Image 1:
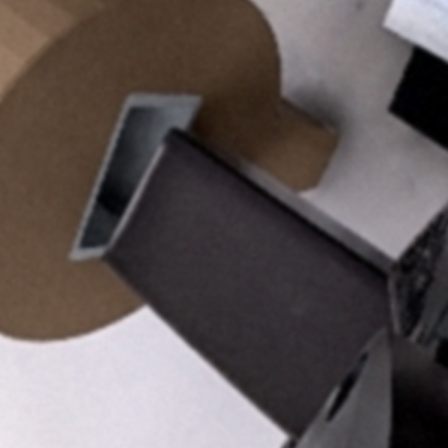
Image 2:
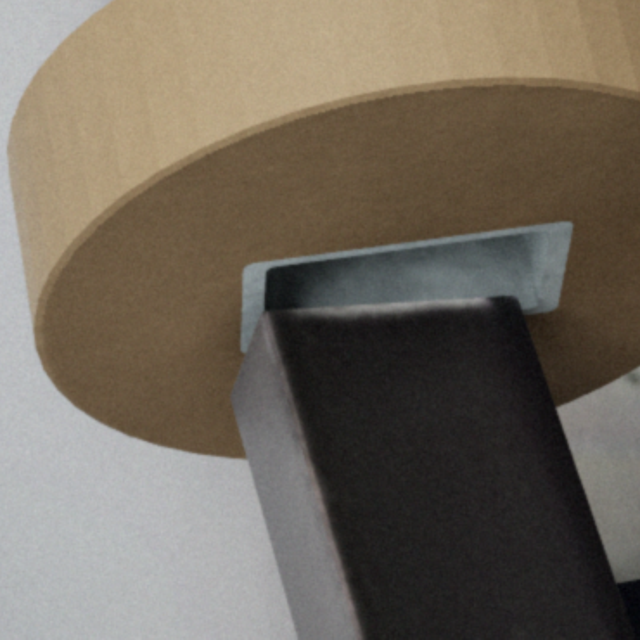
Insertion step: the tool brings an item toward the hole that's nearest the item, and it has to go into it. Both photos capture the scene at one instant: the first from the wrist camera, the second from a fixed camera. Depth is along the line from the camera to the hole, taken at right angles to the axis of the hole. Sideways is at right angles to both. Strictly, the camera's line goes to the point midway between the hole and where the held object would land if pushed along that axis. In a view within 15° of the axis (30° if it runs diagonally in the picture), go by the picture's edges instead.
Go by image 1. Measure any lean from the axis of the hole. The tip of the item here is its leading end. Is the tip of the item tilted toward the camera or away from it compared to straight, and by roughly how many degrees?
Away from the camera, 7°

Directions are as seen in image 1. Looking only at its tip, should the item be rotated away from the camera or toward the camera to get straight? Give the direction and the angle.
Toward the camera, 7°

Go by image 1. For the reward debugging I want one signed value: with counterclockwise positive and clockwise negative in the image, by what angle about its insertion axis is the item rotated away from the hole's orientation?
-13°

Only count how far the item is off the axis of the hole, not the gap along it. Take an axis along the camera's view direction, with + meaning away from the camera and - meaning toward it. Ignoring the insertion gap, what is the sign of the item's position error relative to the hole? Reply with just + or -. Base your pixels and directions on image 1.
+

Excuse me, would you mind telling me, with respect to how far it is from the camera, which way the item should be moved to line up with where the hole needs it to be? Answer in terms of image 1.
Nearer the camera

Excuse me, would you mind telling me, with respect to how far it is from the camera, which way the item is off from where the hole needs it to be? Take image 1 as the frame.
Too far from the camera
